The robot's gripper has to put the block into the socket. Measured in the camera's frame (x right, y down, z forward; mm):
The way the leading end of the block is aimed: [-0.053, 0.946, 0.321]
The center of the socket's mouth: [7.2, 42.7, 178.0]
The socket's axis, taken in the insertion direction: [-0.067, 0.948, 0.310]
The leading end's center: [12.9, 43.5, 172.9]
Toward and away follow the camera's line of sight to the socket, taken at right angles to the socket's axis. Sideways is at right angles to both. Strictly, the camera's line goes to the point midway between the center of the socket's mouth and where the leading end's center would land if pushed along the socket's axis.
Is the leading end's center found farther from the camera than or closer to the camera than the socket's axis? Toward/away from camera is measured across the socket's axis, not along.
Closer
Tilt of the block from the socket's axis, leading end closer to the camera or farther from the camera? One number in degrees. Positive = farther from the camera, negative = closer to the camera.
0.7
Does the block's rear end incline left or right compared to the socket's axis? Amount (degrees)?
Left, 0.7°
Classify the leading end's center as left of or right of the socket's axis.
Right
